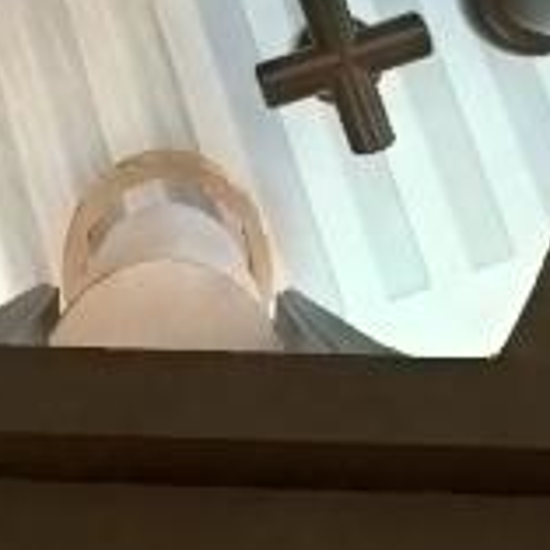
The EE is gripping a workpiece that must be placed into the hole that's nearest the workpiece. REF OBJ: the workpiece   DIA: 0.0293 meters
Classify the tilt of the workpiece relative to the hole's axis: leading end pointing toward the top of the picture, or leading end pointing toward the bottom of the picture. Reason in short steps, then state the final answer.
Leading end at (168, 289)
50 mm back along its center line: (167, 340)
If it were straight, that would be at (165, 375)
The difference has a component of 34.2 px toward the top of the picture
At about 7.9 px/mm, that's 34.2 / 7.9 = 4.3 mm
Its back end leans asin(4.3 / 50) = 5° that way, so its leading end points toward the bottom of the picture
Answer: down
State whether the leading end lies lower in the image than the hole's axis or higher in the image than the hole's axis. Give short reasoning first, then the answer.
Leading end at (168, 289), hole at (167, 271)
Gap along the axis ≈ 6.0 mm
Pushed straight in, it lands at (169, 281)
Its miss has a component of 10.1 px toward the bottom of the picture
Scale that way ≈ 5.79 px/mm
Offset = 10.1 / 5.79 = 1.7 mm
Answer: lower
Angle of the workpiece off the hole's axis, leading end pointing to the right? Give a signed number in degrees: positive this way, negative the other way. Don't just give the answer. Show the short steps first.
Leading end at (168, 289)
50 mm back along its center line: (167, 340)
If it were straight, that would be at (165, 375)
The difference has a component of 2.2 px to the right
At about 7.04 px/mm, that's 2.2 / 7.04 = 0.3 mm
Its back end leans asin(0.3 / 50) = 0° that way
Answer: 0
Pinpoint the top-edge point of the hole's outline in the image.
(166, 179)
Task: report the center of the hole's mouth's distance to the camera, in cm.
23.7 cm
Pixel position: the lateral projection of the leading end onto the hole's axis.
(166, 279)
